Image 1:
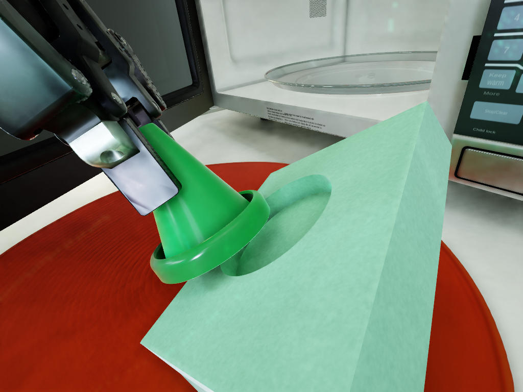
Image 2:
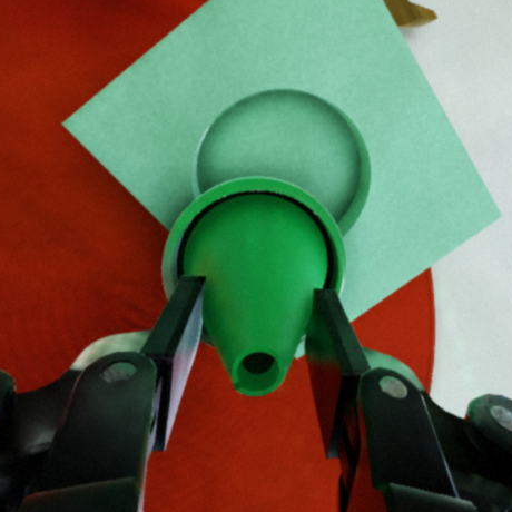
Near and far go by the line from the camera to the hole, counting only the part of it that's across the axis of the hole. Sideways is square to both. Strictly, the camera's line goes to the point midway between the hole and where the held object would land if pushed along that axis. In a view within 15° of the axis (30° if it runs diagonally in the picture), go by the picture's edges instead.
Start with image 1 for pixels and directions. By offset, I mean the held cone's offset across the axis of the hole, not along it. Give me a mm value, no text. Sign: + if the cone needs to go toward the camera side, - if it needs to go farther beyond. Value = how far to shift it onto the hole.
15.6
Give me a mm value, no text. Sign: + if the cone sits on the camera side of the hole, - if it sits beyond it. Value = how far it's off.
-15.6
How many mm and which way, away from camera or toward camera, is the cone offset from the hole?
15.6 mm away from the camera.
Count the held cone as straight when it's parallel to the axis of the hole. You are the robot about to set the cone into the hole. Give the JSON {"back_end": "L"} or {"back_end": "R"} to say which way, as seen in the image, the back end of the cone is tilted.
{"back_end": "R"}
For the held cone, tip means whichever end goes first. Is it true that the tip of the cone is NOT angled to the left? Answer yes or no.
no
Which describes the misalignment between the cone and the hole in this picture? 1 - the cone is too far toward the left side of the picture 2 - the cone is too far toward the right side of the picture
1
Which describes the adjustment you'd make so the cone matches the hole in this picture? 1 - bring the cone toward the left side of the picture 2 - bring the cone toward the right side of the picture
2
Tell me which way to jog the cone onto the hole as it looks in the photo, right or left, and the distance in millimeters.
Right, 29.1 millimeters
